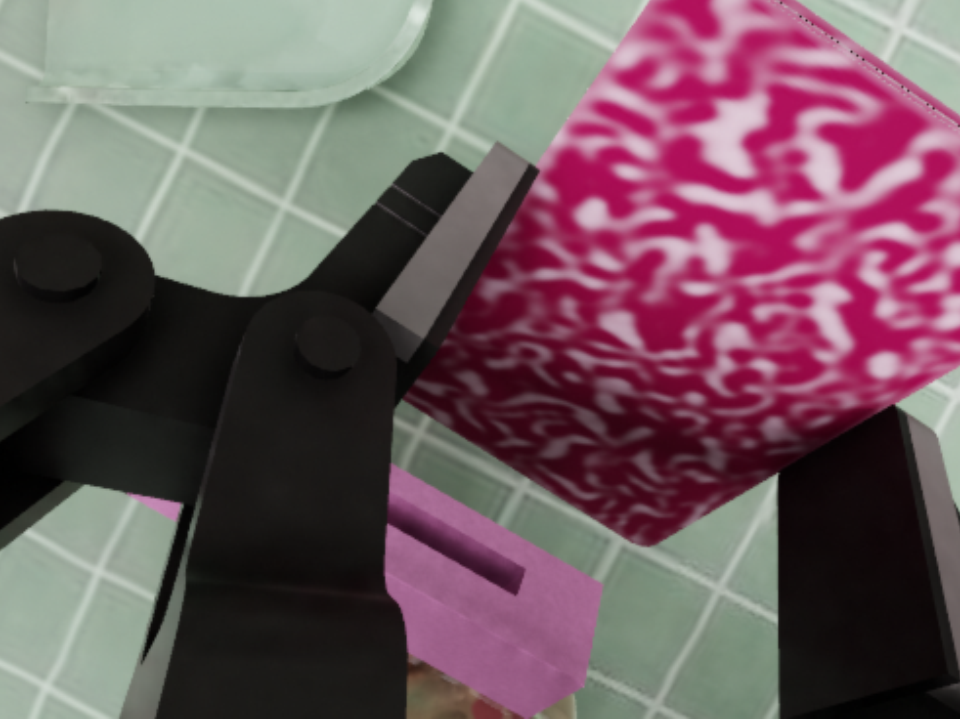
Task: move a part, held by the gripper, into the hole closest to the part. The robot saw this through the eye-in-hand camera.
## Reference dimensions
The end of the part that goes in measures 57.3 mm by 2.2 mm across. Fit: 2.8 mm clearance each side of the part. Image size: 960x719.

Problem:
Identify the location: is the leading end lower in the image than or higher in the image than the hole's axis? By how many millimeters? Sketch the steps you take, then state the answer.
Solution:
Leading end at [517, 466], hole at [414, 521]
Gap along the axis ≈ 58.1 mm
Pushed straight in, it lands at [411, 584]
Its miss has a component of 62.8 px down in the image
Scale that way ≈ 4.13 px/mm
Offset = 62.8 / 4.13 = 15.2 mm
Answer: 15.2 mm lower
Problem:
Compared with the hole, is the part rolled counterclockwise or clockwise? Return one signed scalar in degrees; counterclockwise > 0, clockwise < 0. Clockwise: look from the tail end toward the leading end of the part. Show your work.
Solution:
Across its leading end, its midline runs from [387, 385] to [642, 545]
Matched to the hole, that would run from [387, 386] to [643, 545]
So it's rolled about 0°
Answer: 0
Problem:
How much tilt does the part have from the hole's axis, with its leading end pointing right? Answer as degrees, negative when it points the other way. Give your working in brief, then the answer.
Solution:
Leading end at [517, 466]
50 mm back along its center line: [688, 312]
If it were straight, that would be at [672, 293]
The difference has a component of 14.2 px right
At about 6.44 px/mm, that's 14.2 / 6.44 = 2.2 mm
Its tail end leans asin(2.2 / 50) = 3° that way, so its leading end points left
Answer: -3
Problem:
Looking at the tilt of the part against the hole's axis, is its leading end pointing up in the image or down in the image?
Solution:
Up
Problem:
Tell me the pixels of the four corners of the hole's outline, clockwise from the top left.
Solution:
[312, 447], [526, 568], [517, 597], [296, 471]
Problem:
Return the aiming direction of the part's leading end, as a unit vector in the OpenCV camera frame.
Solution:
[-0.45, 0.62, 0.64]
